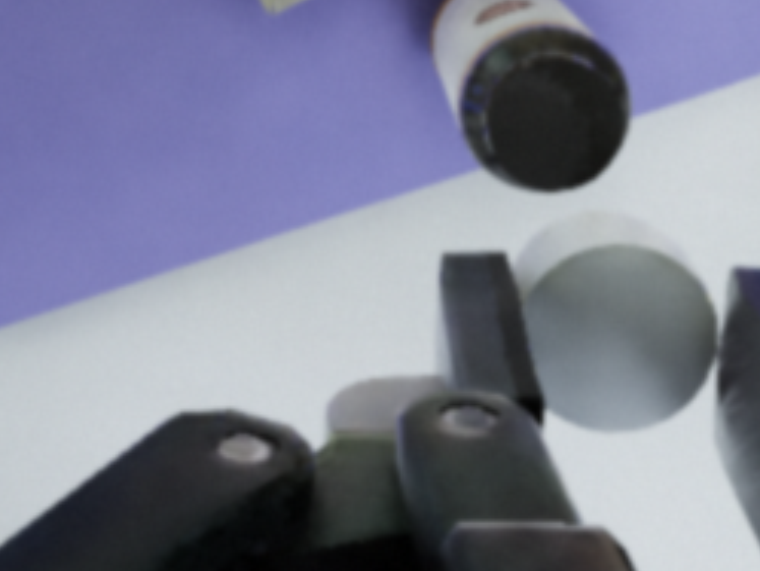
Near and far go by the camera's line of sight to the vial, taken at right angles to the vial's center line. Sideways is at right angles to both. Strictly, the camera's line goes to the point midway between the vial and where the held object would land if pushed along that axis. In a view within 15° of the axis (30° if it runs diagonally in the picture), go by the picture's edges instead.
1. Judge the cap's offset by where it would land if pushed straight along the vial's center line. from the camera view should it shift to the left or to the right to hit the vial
to the right
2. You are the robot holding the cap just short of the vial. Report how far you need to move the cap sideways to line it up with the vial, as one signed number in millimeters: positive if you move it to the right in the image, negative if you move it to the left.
+6 mm
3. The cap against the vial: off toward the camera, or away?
away
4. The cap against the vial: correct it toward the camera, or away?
toward the camera
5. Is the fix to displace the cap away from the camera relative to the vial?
No
